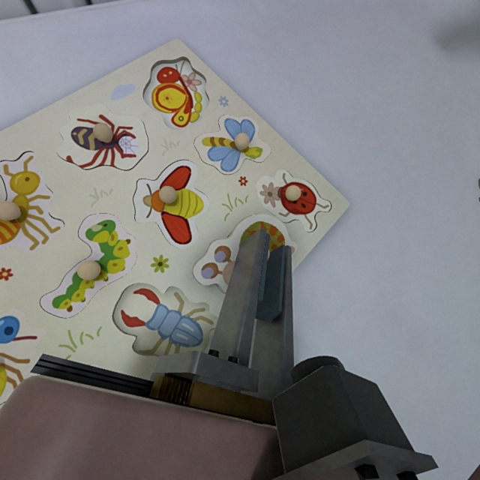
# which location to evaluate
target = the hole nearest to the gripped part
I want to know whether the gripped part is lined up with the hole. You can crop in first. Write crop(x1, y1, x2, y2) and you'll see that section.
crop(120, 160, 330, 370)
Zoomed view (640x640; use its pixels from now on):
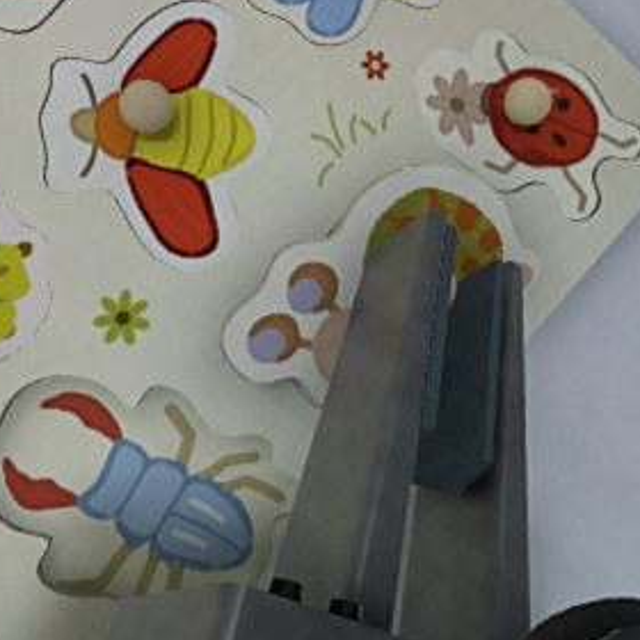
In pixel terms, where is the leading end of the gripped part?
[387, 297]
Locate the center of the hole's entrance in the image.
[372, 311]
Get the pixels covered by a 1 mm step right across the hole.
3.9
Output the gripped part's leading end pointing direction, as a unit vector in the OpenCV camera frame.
[-0.34, -0.15, 0.93]
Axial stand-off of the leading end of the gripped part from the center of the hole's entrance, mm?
Can't tell exactly when looking along the axis: roughly 8 to 25 mm. A look from the side would settle it.
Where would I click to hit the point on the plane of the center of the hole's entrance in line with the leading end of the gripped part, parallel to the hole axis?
[373, 306]
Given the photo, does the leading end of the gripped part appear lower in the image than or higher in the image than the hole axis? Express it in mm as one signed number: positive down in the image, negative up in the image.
-1.3
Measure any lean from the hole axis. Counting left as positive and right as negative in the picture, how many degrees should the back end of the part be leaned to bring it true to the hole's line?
11°
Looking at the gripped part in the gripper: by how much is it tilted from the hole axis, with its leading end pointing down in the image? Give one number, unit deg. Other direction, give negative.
-21
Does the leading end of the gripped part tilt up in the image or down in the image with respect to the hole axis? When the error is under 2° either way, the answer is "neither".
Up
